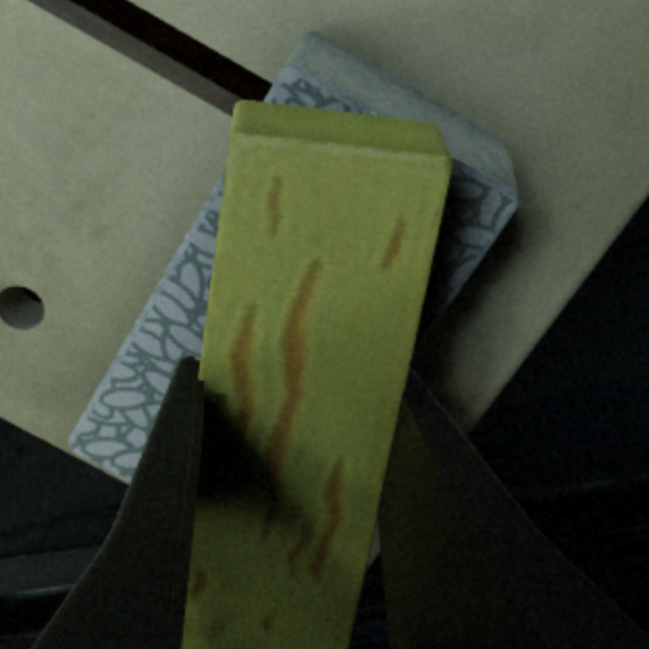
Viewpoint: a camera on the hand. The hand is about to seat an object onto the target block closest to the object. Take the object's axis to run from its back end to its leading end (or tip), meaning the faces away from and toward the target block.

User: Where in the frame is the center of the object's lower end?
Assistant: (294, 371)
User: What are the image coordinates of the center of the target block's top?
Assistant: (278, 336)
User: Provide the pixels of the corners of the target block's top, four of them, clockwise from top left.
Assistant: (286, 70), (518, 203), (271, 560), (65, 453)
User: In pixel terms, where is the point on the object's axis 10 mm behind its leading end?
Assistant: (296, 422)
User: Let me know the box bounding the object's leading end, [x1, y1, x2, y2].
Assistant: [170, 96, 440, 590]
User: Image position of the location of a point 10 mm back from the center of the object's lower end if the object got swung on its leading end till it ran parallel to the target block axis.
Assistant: (282, 419)
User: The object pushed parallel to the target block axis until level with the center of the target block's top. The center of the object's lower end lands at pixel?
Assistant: (302, 343)
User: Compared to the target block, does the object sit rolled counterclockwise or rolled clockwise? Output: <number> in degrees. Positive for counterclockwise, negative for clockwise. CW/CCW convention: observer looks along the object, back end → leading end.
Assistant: 20
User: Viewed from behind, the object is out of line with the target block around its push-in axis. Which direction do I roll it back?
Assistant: Clockwise
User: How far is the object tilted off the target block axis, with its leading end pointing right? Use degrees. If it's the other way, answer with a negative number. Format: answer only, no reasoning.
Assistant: -10
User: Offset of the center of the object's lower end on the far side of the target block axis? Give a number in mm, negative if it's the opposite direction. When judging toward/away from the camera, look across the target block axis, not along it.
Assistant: 0
